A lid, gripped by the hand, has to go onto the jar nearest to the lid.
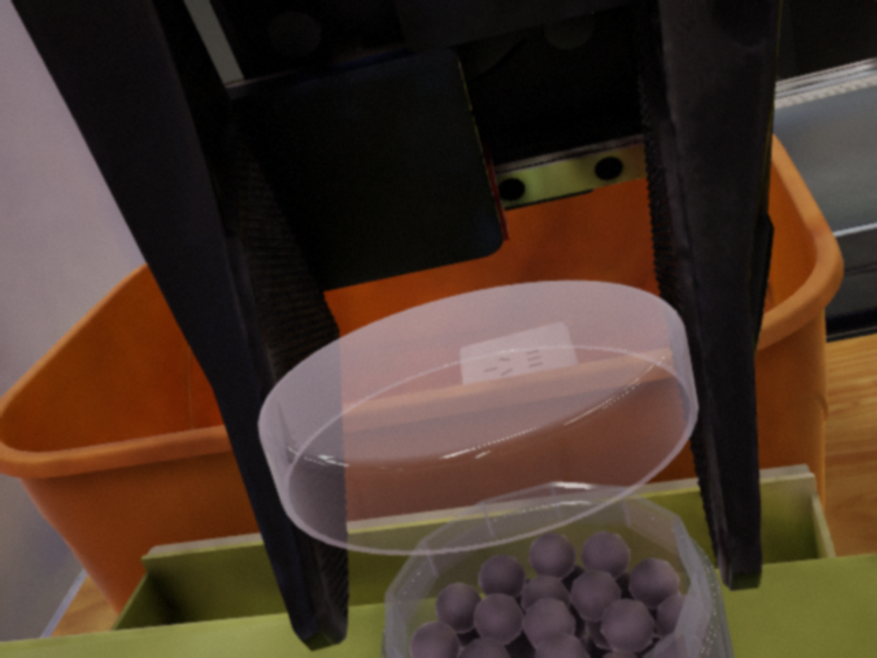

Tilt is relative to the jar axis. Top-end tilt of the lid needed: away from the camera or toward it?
The top end needs tilting 6° toward the camera.
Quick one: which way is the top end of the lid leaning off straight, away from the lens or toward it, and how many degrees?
Away from the lens, 6°
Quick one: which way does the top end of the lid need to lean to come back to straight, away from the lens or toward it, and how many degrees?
Toward the lens, 6°
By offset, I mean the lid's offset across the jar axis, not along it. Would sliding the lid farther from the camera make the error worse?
No
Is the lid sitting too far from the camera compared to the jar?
No
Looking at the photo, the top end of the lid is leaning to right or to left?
right
